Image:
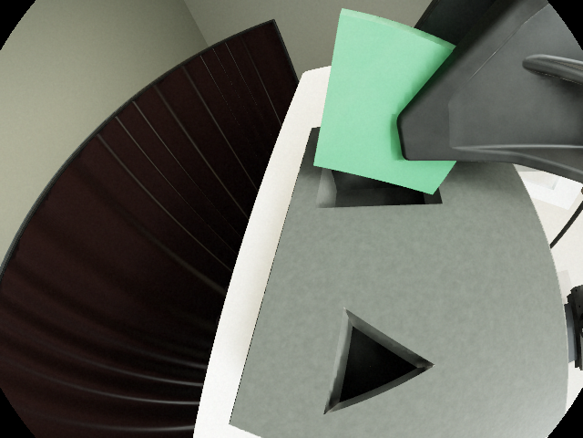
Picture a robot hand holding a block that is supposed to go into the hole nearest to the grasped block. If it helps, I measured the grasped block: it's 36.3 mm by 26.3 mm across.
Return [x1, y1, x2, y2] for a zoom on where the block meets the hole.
[210, 0, 510, 300]
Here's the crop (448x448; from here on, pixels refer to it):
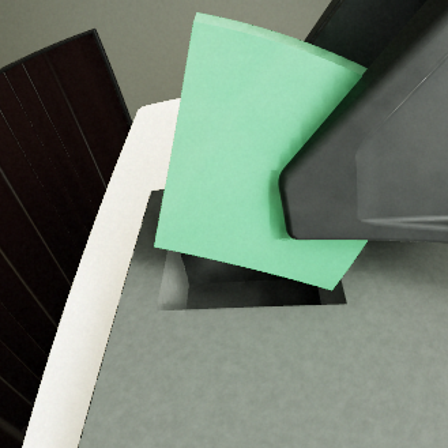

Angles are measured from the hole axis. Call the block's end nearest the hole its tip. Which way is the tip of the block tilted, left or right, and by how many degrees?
Left, 23 degrees

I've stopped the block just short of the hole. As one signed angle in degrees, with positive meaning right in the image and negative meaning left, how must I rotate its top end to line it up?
-23°

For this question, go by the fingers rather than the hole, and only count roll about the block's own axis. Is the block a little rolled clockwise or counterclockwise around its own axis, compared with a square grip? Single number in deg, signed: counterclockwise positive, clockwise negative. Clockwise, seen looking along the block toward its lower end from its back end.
0

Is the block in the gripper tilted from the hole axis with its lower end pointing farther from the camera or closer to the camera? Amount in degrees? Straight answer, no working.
1° farther

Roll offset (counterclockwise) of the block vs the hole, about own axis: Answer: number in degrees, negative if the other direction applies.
1

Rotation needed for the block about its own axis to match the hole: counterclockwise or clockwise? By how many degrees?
1° clockwise

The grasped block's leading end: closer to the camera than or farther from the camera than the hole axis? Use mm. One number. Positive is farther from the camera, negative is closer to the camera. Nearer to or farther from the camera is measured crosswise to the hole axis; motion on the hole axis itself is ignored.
0.3

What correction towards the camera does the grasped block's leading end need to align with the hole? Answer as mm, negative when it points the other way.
0.3

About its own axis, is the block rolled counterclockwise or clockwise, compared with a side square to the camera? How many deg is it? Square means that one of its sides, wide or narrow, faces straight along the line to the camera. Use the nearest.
16° counterclockwise
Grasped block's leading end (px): (246, 225)
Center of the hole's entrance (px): (248, 256)
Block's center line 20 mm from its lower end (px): (277, 142)
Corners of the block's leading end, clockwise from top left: (168, 175), (309, 212), (332, 290), (153, 247)
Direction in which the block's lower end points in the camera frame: [-0.07, 0.55, 0.83]
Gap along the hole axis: 8.8 mm
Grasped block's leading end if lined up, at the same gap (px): (245, 225)
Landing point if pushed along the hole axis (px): (249, 255)
